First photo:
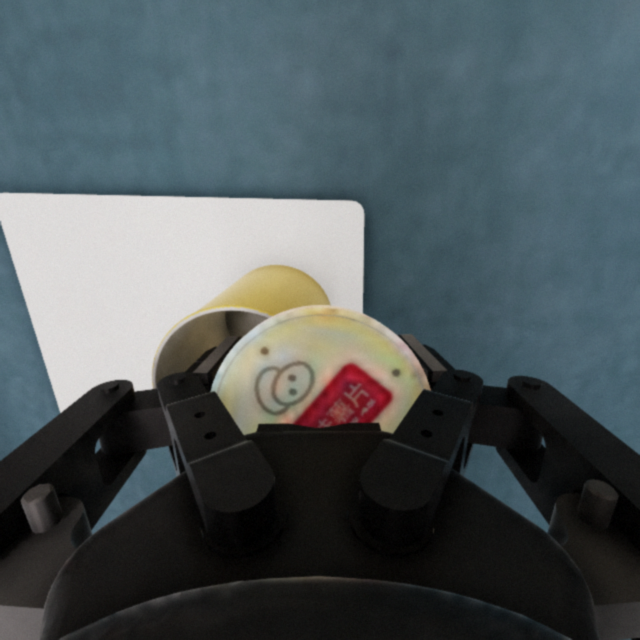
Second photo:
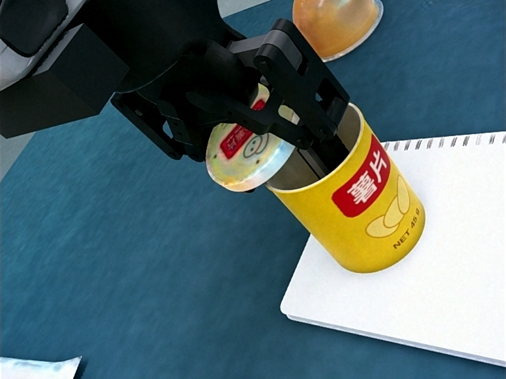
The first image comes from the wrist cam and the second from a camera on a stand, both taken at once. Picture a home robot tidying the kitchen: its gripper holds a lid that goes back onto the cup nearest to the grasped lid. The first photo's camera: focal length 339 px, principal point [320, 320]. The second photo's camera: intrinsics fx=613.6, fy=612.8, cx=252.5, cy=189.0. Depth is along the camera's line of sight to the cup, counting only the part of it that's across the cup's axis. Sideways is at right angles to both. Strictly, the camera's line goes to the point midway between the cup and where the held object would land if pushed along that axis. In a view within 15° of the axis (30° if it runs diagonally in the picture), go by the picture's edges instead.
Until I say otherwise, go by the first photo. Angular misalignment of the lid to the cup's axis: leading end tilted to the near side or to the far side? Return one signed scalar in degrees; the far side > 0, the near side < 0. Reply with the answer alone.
13

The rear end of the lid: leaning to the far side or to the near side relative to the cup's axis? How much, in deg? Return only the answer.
near side, 13 deg

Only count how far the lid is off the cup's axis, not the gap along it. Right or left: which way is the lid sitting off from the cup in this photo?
right

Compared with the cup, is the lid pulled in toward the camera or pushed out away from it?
Pulled in

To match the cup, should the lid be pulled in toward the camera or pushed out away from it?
Pushed out
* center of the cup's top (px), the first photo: [239, 392]
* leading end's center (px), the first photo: [320, 409]
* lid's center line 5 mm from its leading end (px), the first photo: [320, 415]
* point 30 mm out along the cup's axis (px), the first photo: [210, 446]
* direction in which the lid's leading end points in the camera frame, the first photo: [-0.01, -0.13, 0.99]
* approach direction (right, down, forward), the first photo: [0.06, -0.33, 0.94]
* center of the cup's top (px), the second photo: [309, 144]
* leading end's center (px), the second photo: [258, 136]
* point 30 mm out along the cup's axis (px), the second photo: [280, 108]
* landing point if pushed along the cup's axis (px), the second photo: [268, 148]
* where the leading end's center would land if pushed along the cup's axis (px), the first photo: [322, 392]
